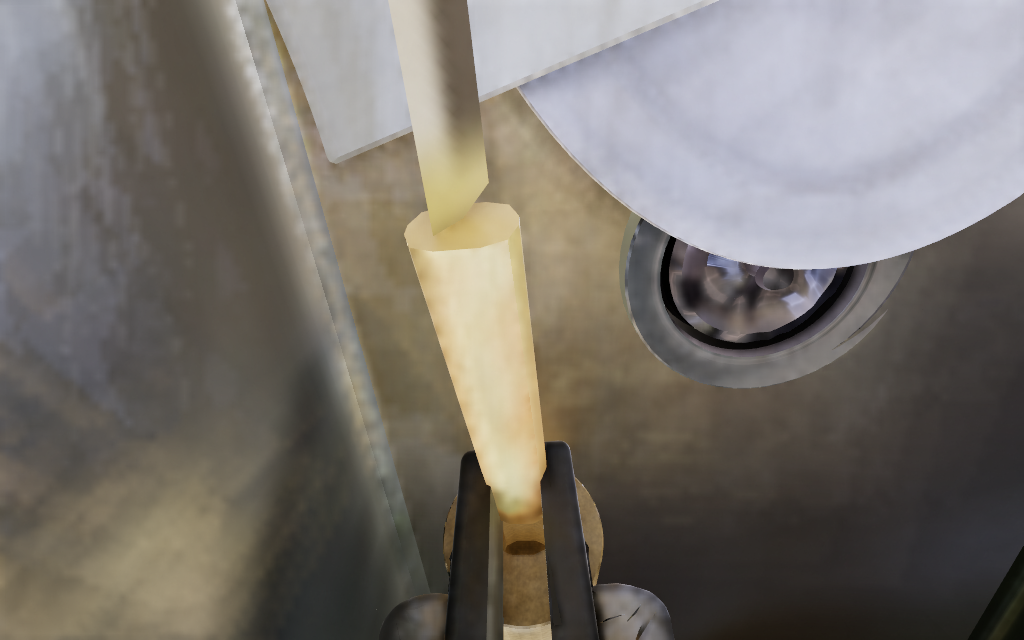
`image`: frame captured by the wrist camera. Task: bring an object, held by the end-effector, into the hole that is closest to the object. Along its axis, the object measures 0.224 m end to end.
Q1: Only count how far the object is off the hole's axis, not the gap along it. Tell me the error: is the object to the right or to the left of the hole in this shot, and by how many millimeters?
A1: To the right, 1.0 millimeters
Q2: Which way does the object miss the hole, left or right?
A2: right
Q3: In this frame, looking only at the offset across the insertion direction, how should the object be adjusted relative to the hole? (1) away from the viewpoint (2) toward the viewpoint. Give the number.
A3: 1
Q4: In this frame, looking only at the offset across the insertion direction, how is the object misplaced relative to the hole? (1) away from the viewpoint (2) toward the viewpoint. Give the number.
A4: 2
